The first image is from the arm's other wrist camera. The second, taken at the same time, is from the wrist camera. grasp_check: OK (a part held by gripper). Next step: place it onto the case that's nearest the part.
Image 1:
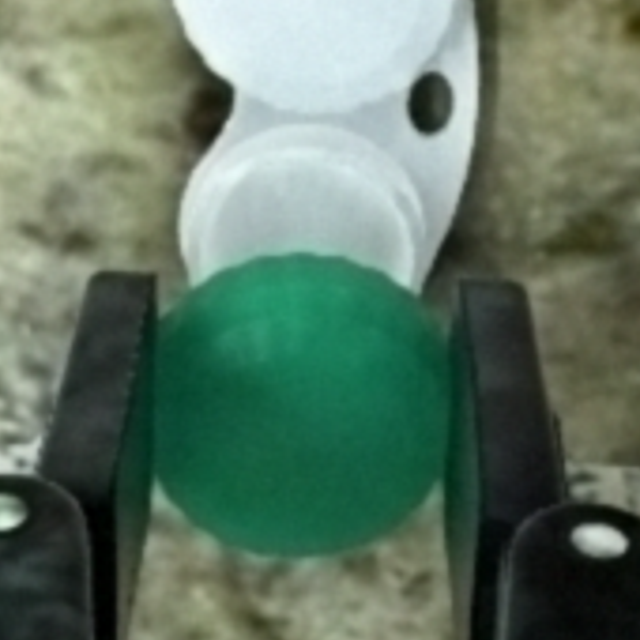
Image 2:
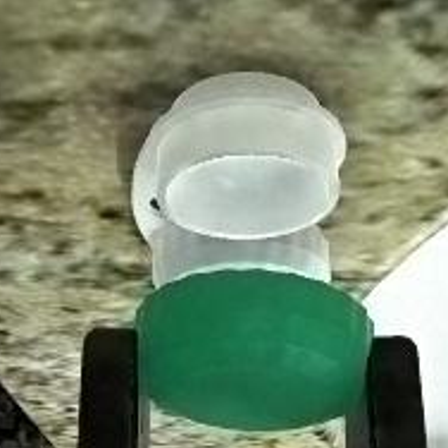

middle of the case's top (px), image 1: [305, 259]
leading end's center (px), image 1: [296, 387]
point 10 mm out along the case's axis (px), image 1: [303, 298]
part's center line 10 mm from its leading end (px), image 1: [300, 448]
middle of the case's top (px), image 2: [248, 198]
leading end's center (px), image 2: [254, 329]
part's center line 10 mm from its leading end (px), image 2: [250, 399]
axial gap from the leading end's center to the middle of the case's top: 21.9 mm
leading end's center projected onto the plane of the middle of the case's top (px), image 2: [250, 184]
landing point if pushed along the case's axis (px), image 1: [302, 292]

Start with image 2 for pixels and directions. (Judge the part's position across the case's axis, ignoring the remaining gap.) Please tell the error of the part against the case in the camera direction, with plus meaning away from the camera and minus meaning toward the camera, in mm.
-4.1 mm

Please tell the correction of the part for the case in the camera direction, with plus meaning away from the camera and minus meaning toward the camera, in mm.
+4.1 mm

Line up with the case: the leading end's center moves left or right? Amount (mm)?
left, 0.4 mm

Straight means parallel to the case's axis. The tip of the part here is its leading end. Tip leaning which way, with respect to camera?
Away from the camera.

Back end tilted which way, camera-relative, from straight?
Toward the camera.

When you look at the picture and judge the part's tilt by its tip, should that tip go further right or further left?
The tip should go further left.

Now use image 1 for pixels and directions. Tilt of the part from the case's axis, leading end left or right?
left

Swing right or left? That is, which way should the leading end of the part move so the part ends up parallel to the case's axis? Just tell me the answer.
right

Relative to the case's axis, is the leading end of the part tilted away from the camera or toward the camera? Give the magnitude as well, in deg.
toward, 6°

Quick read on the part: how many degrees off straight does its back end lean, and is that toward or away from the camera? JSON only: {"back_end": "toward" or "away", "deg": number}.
{"back_end": "away", "deg": 6}
